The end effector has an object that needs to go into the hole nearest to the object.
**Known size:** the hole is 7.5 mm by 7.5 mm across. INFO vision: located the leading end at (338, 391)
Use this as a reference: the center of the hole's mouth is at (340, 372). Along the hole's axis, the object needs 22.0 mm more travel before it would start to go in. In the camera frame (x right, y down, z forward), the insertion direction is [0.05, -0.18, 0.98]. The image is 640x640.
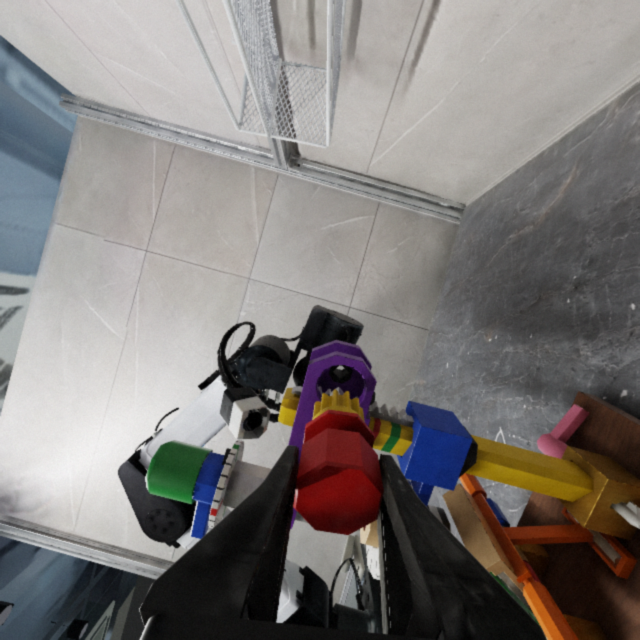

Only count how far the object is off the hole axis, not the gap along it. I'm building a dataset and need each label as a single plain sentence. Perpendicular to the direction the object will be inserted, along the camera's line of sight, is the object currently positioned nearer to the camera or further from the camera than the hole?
It is positioned further from the camera.

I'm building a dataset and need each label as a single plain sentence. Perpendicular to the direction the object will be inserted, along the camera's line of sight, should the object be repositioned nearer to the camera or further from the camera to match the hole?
It should be repositioned nearer to the camera.

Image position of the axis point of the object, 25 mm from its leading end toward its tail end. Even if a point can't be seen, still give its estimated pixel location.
(338, 413)

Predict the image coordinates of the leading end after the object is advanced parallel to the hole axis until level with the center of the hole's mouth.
(338, 378)

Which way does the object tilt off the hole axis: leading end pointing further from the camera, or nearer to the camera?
nearer

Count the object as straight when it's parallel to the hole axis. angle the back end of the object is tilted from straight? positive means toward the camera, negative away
-5.8°

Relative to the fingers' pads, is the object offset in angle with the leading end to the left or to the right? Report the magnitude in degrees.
0.3 deg left

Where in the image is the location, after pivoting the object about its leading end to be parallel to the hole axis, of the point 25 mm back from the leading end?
(338, 409)

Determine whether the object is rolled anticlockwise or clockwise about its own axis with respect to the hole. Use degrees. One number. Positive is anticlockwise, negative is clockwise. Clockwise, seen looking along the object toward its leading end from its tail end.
-7.3

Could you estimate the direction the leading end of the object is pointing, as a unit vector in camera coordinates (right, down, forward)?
[0.05, -0.28, 0.96]
